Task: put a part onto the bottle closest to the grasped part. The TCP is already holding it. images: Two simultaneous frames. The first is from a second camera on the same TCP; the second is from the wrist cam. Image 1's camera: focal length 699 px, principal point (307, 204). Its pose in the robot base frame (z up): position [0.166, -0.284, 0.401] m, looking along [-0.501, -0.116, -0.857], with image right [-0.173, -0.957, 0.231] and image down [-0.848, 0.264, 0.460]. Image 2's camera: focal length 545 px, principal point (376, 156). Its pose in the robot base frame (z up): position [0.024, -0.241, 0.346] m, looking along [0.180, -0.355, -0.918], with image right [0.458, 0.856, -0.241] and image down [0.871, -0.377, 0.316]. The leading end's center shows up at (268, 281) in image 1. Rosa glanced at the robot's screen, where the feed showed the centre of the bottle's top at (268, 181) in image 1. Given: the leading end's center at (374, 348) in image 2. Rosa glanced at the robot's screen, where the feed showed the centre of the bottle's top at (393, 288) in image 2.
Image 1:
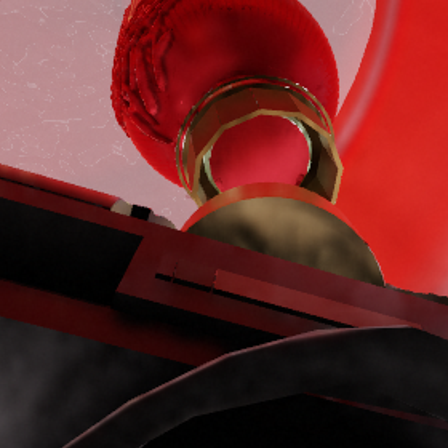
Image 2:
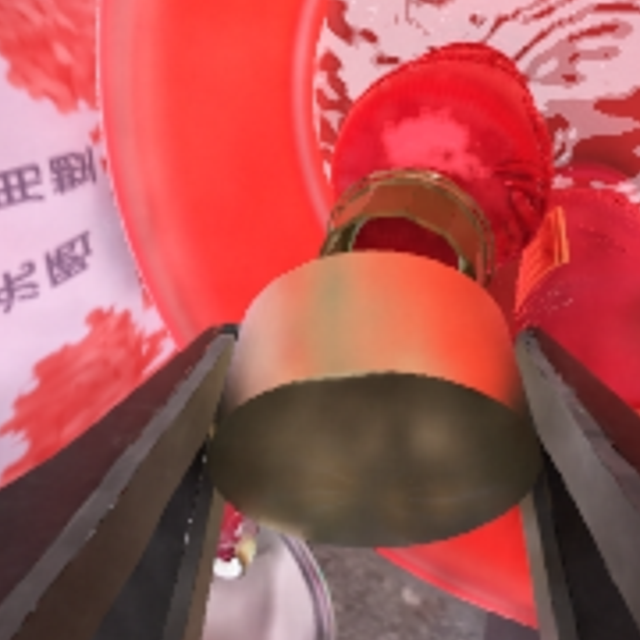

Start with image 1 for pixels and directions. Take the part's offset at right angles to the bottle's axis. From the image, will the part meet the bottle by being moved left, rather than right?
No
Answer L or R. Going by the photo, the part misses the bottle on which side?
L
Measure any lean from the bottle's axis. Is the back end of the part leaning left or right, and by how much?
Left, 3.4°
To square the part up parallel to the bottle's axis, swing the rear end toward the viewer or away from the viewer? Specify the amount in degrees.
Away, 19.2°
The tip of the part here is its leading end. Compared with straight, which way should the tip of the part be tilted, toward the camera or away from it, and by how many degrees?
Toward the camera, 19.2°
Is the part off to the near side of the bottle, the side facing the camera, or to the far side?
far
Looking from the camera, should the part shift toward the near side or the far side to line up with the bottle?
Near side
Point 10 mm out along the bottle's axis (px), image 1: (275, 197)
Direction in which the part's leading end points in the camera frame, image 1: [-0.07, -0.19, 0.98]
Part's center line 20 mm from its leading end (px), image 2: (373, 461)
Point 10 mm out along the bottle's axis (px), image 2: (384, 311)
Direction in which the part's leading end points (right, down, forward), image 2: [0.00, -0.54, 0.84]
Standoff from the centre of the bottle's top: 35.3 mm
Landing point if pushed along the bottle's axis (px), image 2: (410, 253)
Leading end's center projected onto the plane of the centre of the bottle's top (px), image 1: (244, 211)
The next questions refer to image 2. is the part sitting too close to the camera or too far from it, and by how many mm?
too close to the camera, 10.9 mm
